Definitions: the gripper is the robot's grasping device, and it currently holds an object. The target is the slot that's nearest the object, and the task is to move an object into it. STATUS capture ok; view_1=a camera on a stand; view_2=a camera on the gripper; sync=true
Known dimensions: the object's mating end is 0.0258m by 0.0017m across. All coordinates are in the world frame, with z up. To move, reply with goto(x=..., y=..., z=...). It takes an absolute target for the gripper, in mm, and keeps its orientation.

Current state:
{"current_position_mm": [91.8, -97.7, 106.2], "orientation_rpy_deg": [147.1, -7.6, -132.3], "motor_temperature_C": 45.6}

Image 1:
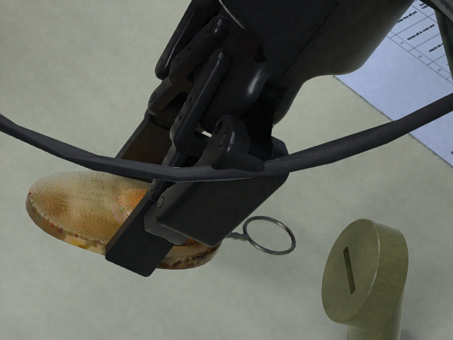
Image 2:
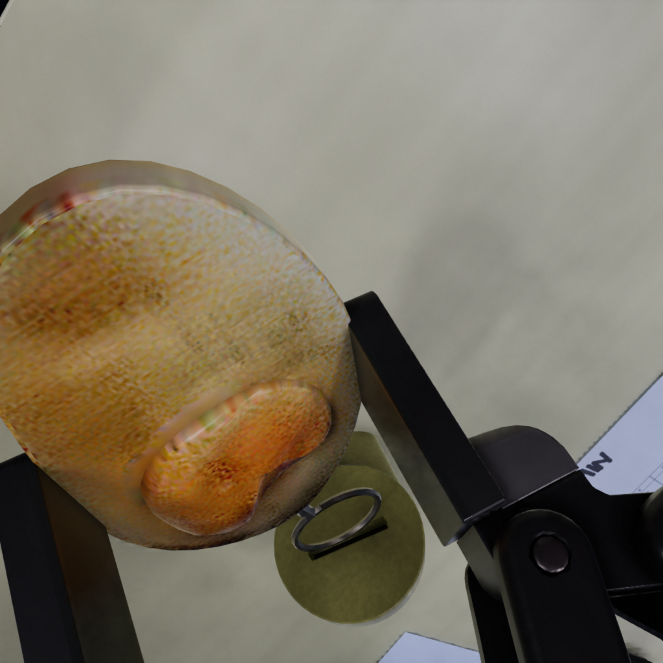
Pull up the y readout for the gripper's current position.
-97.7 mm
